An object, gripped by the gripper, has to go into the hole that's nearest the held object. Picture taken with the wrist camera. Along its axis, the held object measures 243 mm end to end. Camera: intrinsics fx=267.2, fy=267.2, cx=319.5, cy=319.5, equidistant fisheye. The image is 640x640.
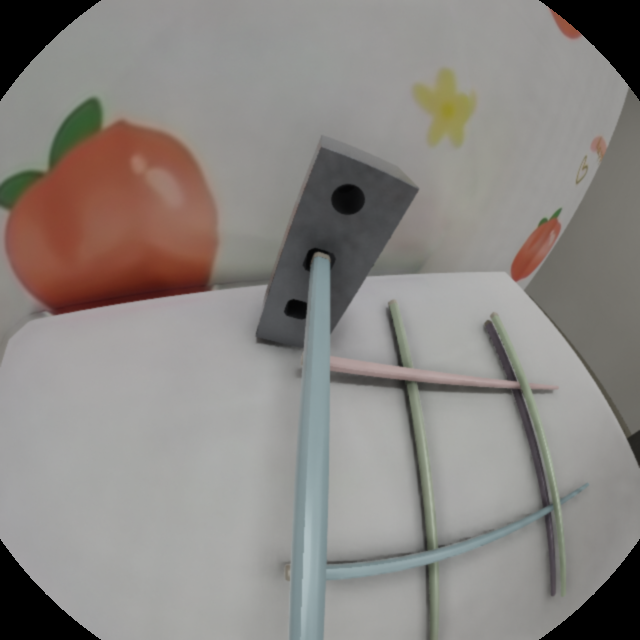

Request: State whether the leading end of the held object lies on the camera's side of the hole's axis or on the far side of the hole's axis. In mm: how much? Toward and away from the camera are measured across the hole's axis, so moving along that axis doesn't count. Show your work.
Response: Leading end at (320, 258), hole at (319, 262)
Gap along the axis ≈ 4.8 mm
Pushed straight in, it lands at (320, 252)
Its miss has a component of 9.3 px towards the camera
Scale that way ≈ 1.95 px/mm
Offset = 9.3 / 1.95 = 4.8 mm
So: Camera's side, 4.8 mm
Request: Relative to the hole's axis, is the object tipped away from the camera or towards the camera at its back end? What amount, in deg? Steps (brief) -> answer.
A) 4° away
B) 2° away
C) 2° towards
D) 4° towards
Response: If it were straight, the object would be seen about 33° from end-on
It's seen about 31° from end-on
Its back end leans 33 - 31 = 2° towards the camera, so its leading end points away from the camera
So: C
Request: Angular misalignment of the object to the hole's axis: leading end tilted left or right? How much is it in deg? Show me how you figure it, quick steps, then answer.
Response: Leading end at (320, 258)
50 mm back along its center line: (316, 356)
If it were straight, that would be at (319, 361)
The difference has a component of 2.7 px left
At about 3.71 px/mm, that's 2.7 / 3.71 = 0.7 mm
Its back end leans asin(0.7 / 50) = 1° that way, so its leading end points right
So: Right, 1°
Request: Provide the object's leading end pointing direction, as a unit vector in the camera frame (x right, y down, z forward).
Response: [0.02, -0.69, 0.72]
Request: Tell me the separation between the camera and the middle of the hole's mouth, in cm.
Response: 11.6 cm
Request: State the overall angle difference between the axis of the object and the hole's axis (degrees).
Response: 3°
